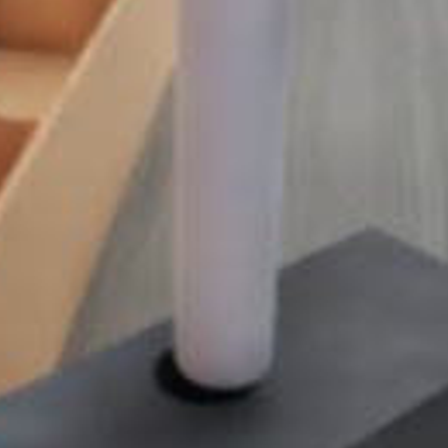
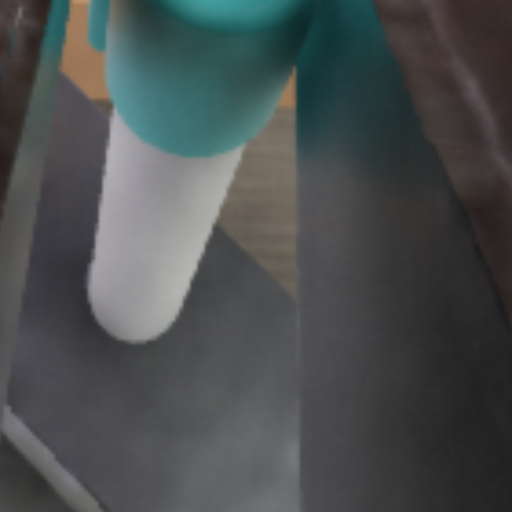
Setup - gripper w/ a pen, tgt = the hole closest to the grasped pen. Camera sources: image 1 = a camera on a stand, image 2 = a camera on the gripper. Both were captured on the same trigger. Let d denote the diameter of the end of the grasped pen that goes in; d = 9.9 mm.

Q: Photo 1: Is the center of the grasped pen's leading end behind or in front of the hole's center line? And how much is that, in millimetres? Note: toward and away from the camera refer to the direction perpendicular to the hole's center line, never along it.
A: 0.4 mm in front
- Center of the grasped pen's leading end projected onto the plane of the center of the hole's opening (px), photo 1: (222, 375)
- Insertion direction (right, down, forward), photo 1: [-0.04, 0.84, 0.53]
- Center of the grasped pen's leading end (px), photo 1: (222, 364)
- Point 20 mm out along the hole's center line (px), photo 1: (213, 201)
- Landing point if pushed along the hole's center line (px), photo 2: (135, 296)
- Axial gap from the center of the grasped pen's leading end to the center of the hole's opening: 1.3 mm
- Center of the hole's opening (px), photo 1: (206, 372)
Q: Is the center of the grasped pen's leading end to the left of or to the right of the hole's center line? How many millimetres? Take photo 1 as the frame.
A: 1.6 mm right
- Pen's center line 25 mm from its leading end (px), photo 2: (148, 245)
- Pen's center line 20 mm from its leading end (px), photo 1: (228, 191)
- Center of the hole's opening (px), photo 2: (138, 279)
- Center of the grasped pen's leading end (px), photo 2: (135, 293)
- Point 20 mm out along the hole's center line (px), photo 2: (147, 243)
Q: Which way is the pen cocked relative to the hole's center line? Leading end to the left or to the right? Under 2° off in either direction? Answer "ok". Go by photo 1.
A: ok
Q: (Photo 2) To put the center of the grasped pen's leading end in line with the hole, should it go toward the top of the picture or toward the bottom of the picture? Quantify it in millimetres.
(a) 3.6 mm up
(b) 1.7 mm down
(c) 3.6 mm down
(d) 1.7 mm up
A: d
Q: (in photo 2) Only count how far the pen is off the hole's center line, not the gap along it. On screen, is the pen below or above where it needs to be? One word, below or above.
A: below
